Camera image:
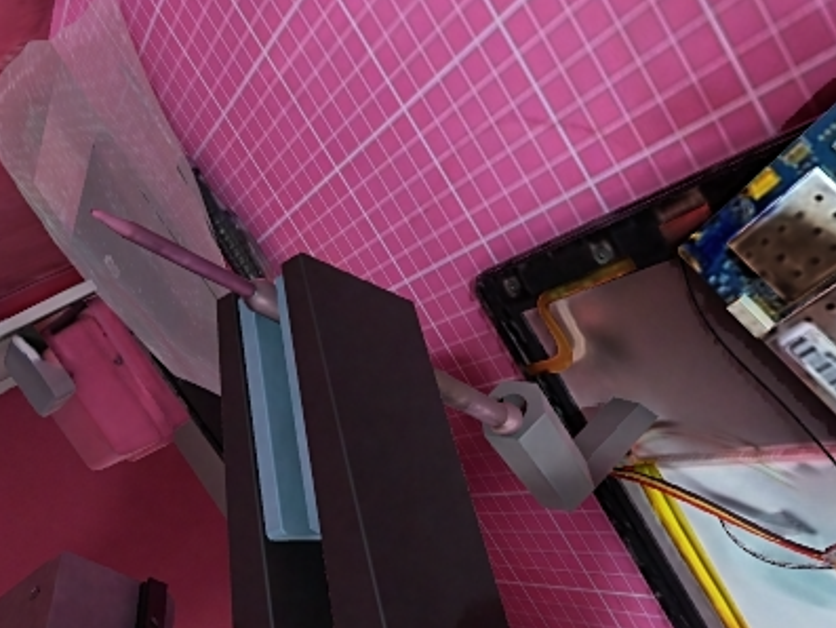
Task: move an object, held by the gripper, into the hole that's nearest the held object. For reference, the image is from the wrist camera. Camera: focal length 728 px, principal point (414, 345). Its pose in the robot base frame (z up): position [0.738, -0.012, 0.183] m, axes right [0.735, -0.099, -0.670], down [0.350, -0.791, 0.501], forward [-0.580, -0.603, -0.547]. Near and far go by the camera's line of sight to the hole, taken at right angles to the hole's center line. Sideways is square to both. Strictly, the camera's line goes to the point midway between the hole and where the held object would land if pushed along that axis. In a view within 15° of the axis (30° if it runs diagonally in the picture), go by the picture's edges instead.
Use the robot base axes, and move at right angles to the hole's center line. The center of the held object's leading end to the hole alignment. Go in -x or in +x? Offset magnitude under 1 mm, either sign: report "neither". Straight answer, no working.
-x

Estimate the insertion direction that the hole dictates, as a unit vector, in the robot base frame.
[0.10, -0.91, -0.41]

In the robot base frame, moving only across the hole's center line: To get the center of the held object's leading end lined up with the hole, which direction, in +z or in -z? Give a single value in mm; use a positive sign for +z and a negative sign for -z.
-3.5

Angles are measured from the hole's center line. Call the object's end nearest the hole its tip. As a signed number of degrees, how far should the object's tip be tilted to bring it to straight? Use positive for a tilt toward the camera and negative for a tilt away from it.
+7°

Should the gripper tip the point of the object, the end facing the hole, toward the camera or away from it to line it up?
Toward the camera

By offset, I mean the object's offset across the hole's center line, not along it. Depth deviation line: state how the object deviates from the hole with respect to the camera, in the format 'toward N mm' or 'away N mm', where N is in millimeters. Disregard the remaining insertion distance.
toward 4.8 mm

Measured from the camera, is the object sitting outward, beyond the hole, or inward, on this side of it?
Inward

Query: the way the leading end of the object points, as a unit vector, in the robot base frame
[0.09, -0.76, -0.64]

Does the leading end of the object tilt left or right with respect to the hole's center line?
Right

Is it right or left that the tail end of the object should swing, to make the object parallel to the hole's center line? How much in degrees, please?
Right, 14°

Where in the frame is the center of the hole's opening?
(510, 409)

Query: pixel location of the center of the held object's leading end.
(509, 421)

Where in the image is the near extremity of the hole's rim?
(519, 420)

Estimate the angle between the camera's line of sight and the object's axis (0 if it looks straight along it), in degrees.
31°

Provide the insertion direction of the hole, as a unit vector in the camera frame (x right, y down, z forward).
[0.44, 0.55, 0.71]

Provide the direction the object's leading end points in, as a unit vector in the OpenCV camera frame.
[0.57, 0.31, 0.76]
